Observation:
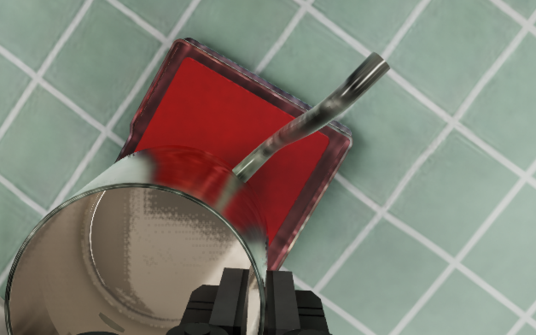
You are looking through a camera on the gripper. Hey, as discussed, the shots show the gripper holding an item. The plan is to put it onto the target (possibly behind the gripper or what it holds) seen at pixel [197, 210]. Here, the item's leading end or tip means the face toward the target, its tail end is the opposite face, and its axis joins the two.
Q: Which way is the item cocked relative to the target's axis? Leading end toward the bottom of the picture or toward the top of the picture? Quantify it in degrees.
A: 0 deg
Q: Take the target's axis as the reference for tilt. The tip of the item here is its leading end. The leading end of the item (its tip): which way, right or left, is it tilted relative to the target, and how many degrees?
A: Left, 8°
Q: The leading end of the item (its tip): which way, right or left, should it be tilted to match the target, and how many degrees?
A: Right, 8°
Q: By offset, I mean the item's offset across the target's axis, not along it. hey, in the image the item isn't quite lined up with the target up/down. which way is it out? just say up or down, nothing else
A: down
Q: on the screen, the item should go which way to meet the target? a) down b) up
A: b
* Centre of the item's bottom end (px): (174, 238)
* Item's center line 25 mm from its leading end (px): (165, 254)
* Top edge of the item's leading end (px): (173, 148)
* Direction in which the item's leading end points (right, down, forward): [-0.04, -0.10, 0.99]
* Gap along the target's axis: 27.8 mm
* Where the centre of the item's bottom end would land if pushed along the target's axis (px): (191, 223)
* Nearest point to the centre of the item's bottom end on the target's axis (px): (181, 223)
